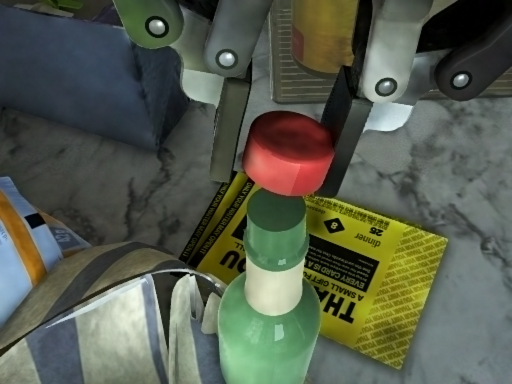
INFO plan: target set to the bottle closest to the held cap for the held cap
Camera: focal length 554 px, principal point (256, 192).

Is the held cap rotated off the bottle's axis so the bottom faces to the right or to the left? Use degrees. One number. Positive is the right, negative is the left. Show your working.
Bottom at (283, 167)
10 mm back along its center line: (291, 142)
If it were straight, that would be at (283, 145)
The difference has a component of 8.1 px to the right
At about 3.36 px/mm, that's 8.1 / 3.36 = 2.4 mm
Its upper end leans asin(2.4 / 10) = 14° that way, so its bottom points to the left
=> -14
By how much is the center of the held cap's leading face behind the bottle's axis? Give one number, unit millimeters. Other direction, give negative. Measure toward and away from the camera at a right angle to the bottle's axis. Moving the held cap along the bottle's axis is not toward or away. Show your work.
Bottom at (283, 167), bottle at (276, 207)
Gap along the axis ≈ 24.0 mm
Pushed straight on, it lands at (283, 213)
Its miss has a component of 6.6 px toward the viewer
Scale that way ≈ 2.3 px/mm
Offset = 6.6 / 2.3 = 2.9 mm
=> -2.9
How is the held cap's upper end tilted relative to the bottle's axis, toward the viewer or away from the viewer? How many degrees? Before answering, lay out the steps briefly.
Bottom at (283, 167)
10 mm back along its center line: (291, 142)
If it were straight, that would be at (283, 145)
The difference has a component of 3.3 px away from the viewer
At about 2.41 px/mm, that's 3.3 / 2.41 = 1.4 mm
Its upper end leans asin(1.4 / 10) = 8° that way, so its bottom points toward the viewer
=> 8° away
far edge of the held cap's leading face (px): (281, 141)
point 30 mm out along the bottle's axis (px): (275, 147)
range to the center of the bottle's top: 19.3 cm
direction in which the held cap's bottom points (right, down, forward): [-0.21, 0.72, 0.67]
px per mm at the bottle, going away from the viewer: 2.3
